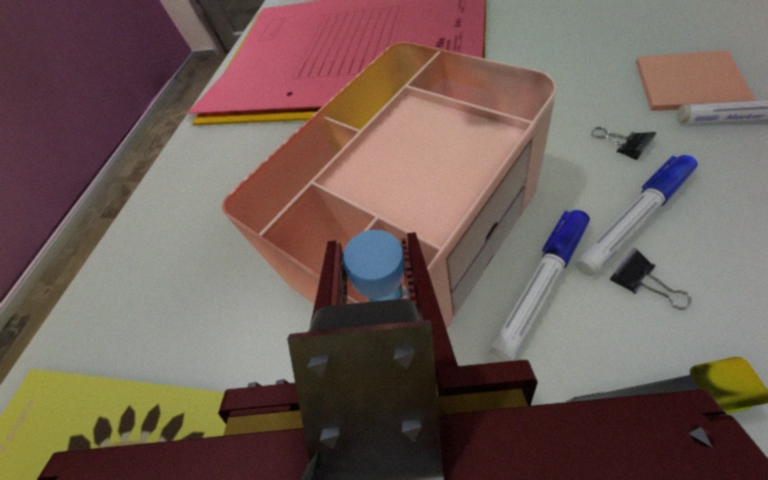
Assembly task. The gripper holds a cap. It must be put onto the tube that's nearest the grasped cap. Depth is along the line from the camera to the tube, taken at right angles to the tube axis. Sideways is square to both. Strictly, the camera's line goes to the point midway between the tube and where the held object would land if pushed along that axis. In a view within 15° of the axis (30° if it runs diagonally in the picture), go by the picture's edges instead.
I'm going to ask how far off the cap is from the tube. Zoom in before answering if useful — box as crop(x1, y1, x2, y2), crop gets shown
crop(330, 240, 430, 340)
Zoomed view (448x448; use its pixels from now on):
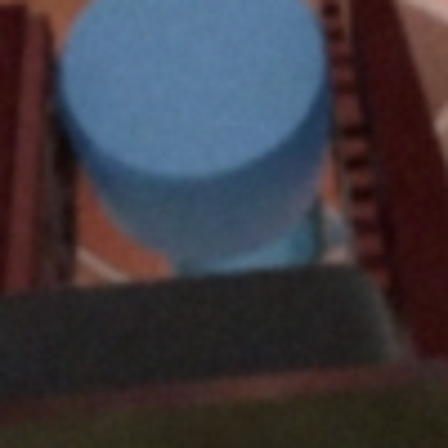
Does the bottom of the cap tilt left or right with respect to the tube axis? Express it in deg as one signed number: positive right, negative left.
-7
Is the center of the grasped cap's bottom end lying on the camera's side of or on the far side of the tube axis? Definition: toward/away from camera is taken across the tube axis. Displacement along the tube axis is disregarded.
camera's side
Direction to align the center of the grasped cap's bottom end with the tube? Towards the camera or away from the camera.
away
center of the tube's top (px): (246, 233)
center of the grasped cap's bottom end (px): (209, 162)
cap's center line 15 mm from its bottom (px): (197, 91)
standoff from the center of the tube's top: 24.7 mm
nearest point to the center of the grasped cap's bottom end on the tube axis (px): (205, 139)
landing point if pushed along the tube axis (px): (250, 254)
